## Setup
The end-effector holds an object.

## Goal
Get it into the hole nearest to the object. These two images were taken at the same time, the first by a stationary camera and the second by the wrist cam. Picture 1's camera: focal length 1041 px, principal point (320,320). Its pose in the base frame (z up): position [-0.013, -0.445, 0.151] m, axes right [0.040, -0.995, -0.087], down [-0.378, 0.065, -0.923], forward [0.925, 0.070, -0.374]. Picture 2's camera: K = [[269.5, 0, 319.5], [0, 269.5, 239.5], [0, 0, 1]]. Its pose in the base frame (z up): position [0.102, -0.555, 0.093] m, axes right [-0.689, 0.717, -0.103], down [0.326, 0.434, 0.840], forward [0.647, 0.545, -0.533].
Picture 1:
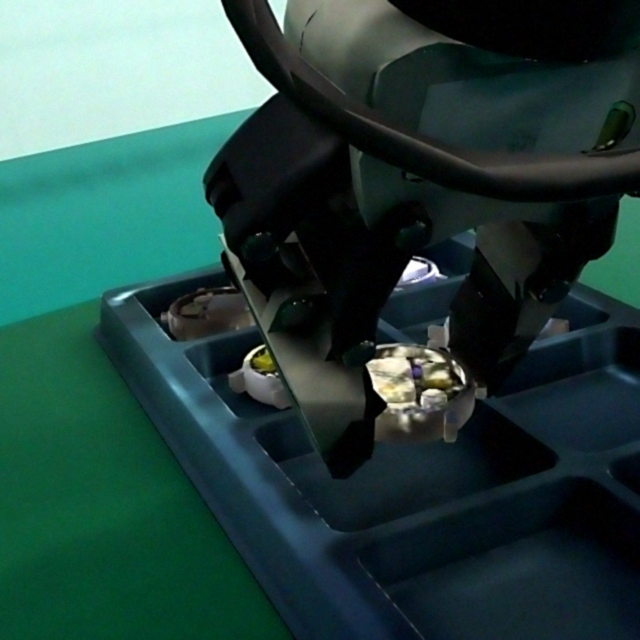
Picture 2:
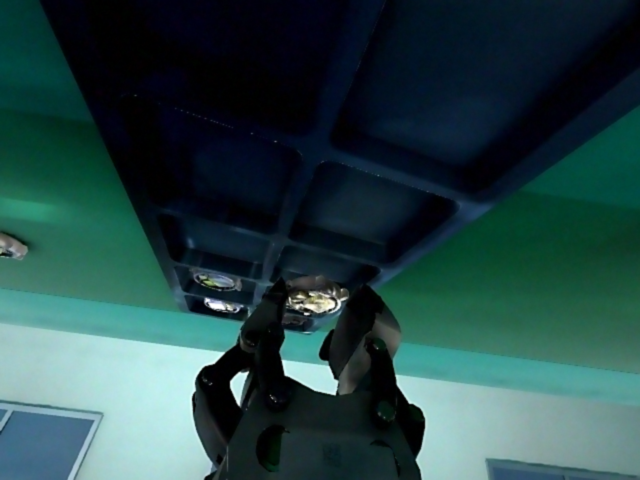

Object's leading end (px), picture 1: (402,408)
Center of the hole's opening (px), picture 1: (398,444)
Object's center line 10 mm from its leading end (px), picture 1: (403,375)
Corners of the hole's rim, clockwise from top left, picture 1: (246,428), (443,374), (567,462), (338,537)
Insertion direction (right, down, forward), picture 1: [0.09, 0.92, 0.37]
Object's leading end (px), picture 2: (314,289)
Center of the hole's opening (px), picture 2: (320,276)
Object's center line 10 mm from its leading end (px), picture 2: (313,303)
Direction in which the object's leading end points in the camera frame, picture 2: [0.09, -0.77, 0.63]
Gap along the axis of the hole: 9.7 mm
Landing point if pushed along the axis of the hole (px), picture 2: (316,276)
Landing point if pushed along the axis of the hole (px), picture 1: (404,440)
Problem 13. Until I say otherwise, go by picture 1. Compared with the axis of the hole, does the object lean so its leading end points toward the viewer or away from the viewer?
Away
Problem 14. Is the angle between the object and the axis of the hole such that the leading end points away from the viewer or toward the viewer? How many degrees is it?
Away, 5°
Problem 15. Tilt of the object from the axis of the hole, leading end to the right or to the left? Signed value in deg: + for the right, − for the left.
-4
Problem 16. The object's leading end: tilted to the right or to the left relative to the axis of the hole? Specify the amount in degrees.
Left, 4°
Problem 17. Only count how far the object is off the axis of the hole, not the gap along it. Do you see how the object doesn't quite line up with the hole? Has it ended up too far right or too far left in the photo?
It's ended up too far right.
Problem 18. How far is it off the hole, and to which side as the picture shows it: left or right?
1.7 mm to the right
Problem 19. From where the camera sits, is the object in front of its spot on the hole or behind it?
behind
